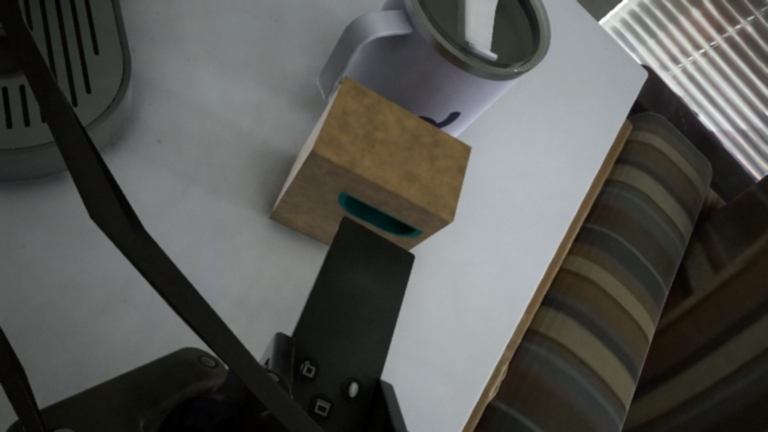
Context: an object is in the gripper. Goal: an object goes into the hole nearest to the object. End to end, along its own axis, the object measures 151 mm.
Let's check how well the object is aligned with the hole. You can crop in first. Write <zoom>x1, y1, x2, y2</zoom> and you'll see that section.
<zoom>140, 42, 530, 432</zoom>
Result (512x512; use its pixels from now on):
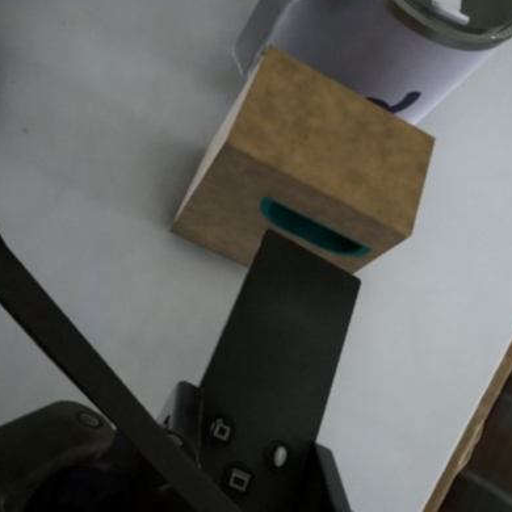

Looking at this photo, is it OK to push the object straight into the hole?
No. Tilt the object's rear end 9.5° farther from the camera, pivoting on its leading end. Shift the object 2.4 mm left and 11.0 mm farther from the camera. Then slide it straight in.
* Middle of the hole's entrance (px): (311, 231)
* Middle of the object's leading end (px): (307, 262)
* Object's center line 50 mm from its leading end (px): (261, 389)
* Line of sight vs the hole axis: 61.2°
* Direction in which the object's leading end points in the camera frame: [0.27, -0.73, 0.63]
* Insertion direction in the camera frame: [0.27, -0.83, 0.49]
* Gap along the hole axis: 18.0 mm
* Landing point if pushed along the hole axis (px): (321, 219)
